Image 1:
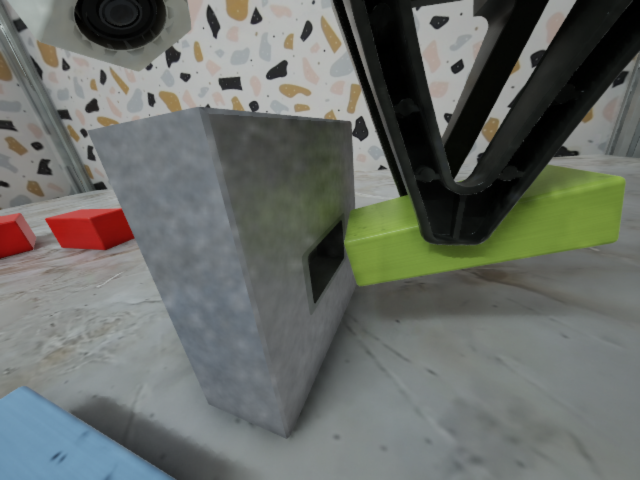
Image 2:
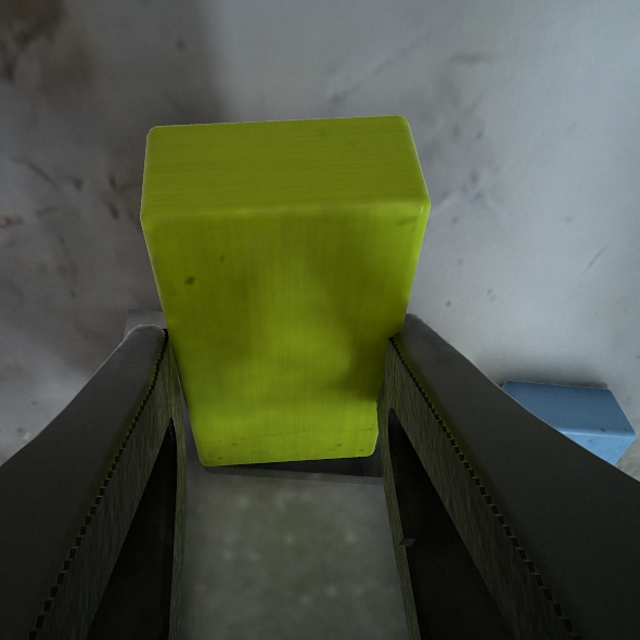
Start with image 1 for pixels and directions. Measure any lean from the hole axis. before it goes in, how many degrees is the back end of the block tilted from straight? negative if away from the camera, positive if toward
-5.0°
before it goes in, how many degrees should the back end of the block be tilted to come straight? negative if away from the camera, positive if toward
+5.0°
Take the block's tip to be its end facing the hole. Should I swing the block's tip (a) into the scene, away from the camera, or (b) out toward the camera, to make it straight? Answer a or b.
a
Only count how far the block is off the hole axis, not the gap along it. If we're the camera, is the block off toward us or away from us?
away from us
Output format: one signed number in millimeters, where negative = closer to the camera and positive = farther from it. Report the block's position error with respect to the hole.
3.1
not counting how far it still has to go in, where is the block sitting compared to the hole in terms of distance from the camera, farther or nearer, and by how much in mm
farther, 3.1 mm
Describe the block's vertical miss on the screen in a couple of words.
Too far up
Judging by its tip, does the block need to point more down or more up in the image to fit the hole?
up
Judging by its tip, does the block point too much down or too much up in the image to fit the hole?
down
